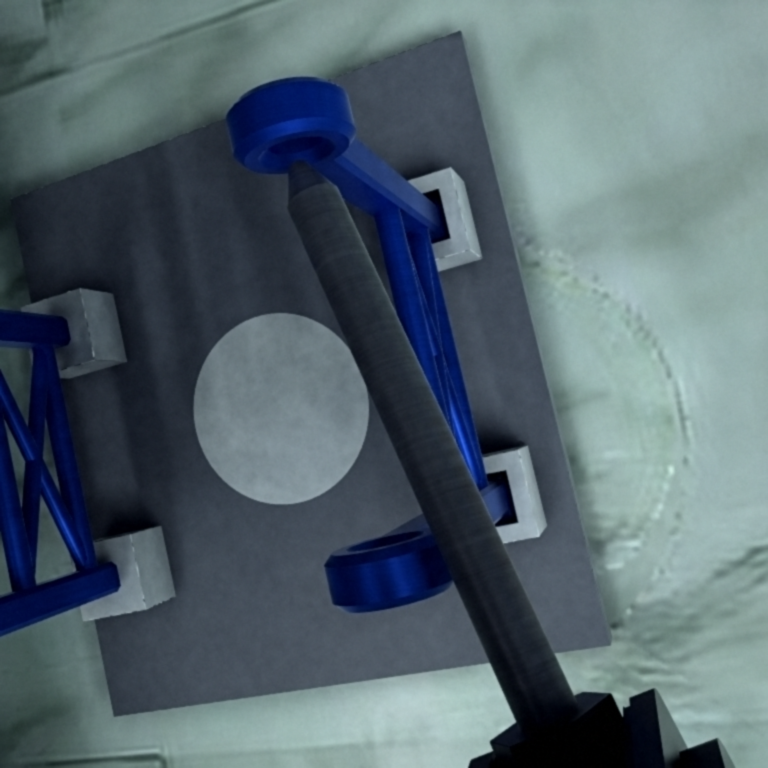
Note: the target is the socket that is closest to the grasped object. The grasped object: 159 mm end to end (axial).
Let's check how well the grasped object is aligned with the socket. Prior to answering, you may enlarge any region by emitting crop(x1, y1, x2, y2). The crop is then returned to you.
crop(170, 30, 440, 300)
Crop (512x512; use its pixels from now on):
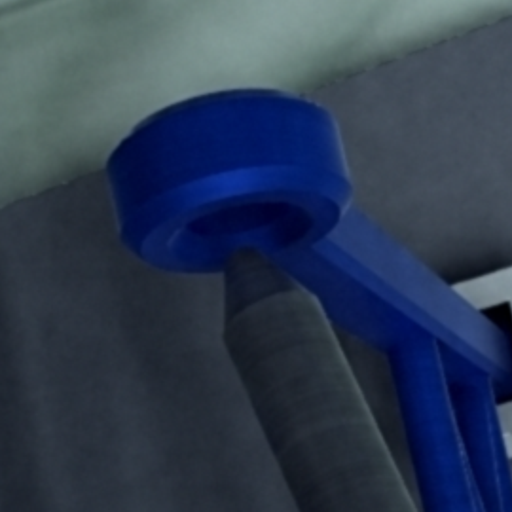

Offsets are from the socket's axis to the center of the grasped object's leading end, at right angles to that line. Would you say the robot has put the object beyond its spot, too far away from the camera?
No

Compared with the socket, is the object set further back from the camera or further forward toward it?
Further forward

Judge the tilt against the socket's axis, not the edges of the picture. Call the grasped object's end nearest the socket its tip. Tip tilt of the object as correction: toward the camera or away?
As correction, the tip should be tilted 10° toward the camera.

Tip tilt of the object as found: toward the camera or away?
As found, the tip is tilted 10° away from the camera.

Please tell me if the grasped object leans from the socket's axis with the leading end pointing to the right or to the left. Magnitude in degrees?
left, 11 degrees

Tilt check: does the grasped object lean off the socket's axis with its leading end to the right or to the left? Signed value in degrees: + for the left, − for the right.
11
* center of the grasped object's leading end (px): [240, 255]
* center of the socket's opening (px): [241, 234]
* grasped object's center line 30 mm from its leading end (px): [341, 475]
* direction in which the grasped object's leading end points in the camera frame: [-0.40, -0.89, 0.23]
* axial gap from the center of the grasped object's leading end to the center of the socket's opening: 3.0 mm
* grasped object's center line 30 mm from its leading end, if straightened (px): [296, 502]
